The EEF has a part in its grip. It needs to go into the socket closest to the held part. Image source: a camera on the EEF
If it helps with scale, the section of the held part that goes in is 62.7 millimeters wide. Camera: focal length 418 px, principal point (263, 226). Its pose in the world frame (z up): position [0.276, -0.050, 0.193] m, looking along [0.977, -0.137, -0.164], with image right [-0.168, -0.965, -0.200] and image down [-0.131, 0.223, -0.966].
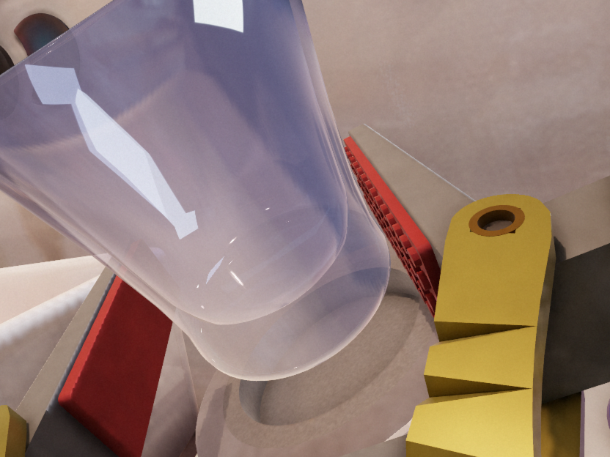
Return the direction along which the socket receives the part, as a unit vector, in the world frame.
[0.00, -0.42, -0.91]

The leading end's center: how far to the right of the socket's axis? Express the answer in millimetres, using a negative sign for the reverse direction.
0.8

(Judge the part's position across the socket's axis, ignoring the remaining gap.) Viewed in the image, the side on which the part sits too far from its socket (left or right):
Right

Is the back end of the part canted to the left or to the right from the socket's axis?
right

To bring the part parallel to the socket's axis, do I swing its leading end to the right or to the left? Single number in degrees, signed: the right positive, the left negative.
2

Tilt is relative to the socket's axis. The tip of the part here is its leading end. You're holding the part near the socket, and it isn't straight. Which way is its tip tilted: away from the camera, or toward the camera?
away

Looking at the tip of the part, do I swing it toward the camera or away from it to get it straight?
Toward

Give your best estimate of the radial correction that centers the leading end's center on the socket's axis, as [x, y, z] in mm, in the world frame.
[-0.3, 0.7, -0.3]

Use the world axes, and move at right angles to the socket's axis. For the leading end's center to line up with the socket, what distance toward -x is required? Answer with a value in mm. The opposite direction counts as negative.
0.3
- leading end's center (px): (287, 285)
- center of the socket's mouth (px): (322, 335)
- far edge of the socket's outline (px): (297, 302)
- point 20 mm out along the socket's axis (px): (284, 286)
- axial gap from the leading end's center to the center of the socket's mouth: 19.6 mm
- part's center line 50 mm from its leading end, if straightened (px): (182, 148)
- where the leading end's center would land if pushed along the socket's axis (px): (323, 333)
